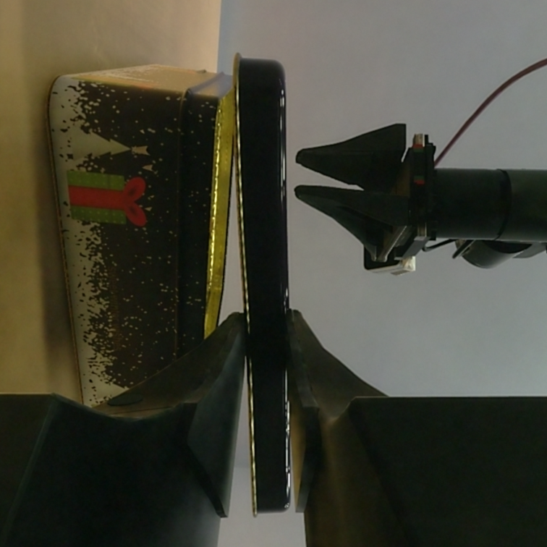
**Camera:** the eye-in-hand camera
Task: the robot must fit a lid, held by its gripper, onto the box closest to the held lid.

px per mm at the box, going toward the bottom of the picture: 1.7
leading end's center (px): (252, 262)
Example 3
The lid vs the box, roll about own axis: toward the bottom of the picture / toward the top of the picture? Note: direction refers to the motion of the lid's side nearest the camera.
up
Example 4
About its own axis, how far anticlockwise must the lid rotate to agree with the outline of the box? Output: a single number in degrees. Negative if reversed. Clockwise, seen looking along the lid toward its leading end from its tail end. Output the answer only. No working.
10.5
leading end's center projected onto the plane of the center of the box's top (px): (216, 259)
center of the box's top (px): (221, 237)
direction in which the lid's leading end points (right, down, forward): [-1.00, 0.02, -0.01]
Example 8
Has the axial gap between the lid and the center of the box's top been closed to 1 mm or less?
no
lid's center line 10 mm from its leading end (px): (271, 262)
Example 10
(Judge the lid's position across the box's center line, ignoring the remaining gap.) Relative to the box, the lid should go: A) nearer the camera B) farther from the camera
B
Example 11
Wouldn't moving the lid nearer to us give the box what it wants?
No
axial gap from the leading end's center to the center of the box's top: 19 mm
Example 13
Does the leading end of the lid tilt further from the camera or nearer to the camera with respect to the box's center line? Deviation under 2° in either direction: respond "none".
further
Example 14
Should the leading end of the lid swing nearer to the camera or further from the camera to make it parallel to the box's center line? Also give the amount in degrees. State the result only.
3.7° nearer
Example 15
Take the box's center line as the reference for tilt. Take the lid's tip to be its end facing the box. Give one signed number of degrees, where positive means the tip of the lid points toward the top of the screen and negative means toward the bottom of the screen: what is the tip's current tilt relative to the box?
-6.3
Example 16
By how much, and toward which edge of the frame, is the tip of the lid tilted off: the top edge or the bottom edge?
6.3° toward the bottom edge
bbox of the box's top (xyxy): [197, 74, 239, 455]
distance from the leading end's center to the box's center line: 35 mm
